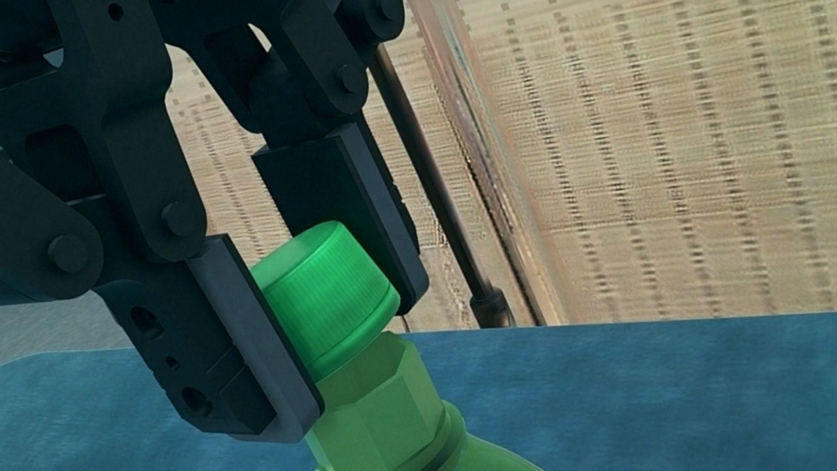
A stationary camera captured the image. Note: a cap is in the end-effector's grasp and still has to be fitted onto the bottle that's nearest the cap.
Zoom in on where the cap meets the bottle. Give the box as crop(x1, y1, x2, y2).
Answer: crop(200, 160, 510, 470)
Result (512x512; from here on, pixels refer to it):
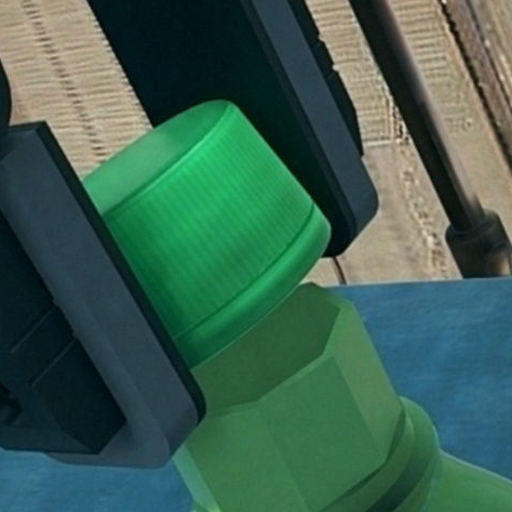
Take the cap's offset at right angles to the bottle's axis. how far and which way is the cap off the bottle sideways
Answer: 0.7 mm left
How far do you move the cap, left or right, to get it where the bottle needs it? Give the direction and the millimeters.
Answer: 0.7 mm right
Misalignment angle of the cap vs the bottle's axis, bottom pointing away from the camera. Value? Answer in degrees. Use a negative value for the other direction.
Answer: -10
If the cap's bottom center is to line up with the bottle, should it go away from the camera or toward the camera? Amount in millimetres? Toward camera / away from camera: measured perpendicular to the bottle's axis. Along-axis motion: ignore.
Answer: toward, 4.1 mm
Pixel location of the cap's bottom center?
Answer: (217, 307)
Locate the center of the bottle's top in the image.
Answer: (246, 350)
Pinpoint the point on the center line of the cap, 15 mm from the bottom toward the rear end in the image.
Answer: (137, 199)
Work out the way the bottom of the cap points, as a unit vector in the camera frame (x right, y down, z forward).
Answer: [0.56, 0.80, 0.22]
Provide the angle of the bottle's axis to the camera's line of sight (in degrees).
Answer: 63°
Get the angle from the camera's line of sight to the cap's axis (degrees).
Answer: 75°
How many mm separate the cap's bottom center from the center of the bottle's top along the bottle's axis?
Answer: 4.2 mm
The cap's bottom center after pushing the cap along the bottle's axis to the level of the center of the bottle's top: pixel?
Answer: (233, 338)
